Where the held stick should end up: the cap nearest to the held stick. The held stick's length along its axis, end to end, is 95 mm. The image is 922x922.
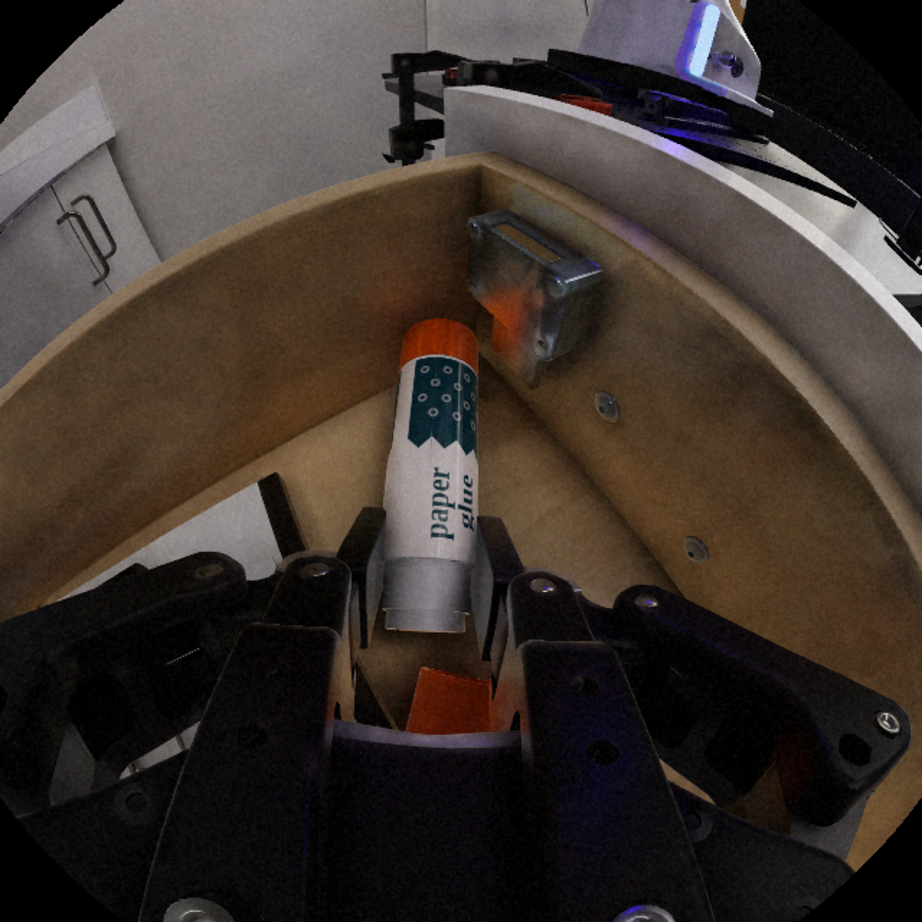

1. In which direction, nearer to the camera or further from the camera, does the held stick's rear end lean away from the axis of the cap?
nearer
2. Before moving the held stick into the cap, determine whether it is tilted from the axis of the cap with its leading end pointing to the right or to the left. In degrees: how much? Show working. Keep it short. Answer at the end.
Leading end at (425, 631)
50 mm back along its center line: (433, 458)
If it were straight, that would be at (469, 466)
The difference has a component of 36.2 px to the left
At about 3.32 px/mm, that's 36.2 / 3.32 = 10.9 mm
Its rear end leans asin(10.9 / 50) = 13° that way, so its leading end points to the right
Answer: right, 13°
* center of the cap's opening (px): (472, 679)
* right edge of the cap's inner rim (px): (517, 688)
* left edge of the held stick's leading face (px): (385, 628)
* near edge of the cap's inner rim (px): (475, 682)
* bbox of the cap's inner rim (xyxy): [427, 668, 517, 689]
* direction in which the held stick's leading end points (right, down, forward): [-0.02, 0.90, -0.44]
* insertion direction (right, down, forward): [-0.24, 0.85, -0.47]
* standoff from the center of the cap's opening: 9.7 mm
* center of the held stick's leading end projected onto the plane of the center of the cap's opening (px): (415, 665)
